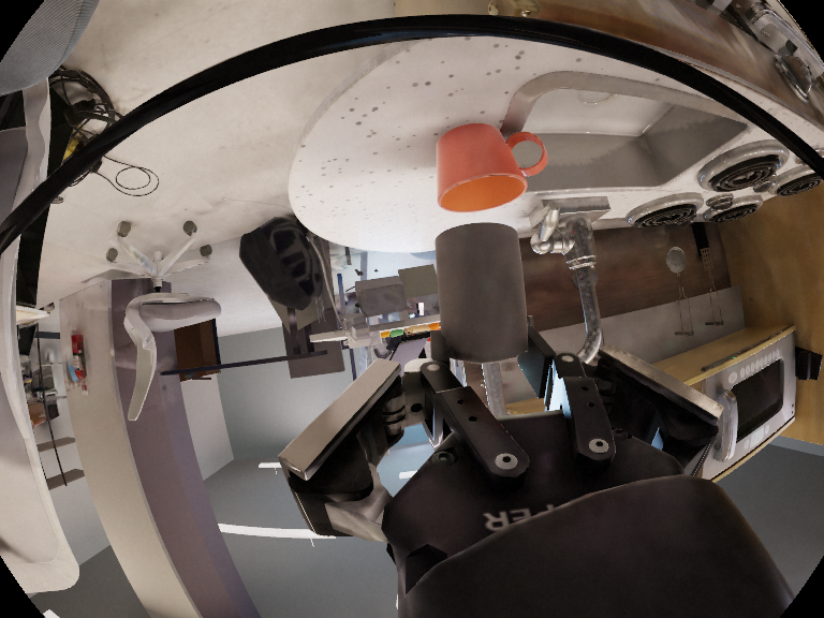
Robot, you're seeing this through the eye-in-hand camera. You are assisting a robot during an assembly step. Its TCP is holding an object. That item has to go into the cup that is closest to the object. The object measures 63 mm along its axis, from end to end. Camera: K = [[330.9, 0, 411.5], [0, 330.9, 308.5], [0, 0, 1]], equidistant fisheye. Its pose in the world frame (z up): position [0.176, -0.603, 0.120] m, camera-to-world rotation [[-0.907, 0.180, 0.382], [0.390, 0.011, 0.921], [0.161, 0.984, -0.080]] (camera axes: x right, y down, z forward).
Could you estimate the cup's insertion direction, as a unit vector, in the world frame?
[0.00, 0.00, -1.00]

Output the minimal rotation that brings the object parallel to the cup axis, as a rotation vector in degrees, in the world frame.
[-6, -5, 0]

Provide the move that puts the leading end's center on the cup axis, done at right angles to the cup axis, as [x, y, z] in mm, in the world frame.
[-5.0, 32.0, 0.0]

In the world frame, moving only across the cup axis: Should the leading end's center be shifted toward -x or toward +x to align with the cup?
-x

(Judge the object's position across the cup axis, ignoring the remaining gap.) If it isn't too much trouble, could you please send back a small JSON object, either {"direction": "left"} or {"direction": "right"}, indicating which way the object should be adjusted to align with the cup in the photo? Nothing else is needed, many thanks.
{"direction": "right"}

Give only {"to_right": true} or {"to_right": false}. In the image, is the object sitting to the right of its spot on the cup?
{"to_right": false}

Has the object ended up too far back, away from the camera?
No

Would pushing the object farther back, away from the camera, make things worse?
No

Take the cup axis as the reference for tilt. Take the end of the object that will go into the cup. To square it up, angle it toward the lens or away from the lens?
Toward the lens

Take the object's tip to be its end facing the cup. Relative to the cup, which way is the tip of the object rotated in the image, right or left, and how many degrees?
Right, 5 degrees
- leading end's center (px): [476, 237]
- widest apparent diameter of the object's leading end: 84 px
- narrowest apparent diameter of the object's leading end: 28 px
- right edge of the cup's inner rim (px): [524, 187]
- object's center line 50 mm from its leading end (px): [485, 335]
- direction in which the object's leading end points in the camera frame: [-0.05, -0.99, 0.14]
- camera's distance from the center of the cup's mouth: 21.2 cm
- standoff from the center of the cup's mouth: 34.1 mm
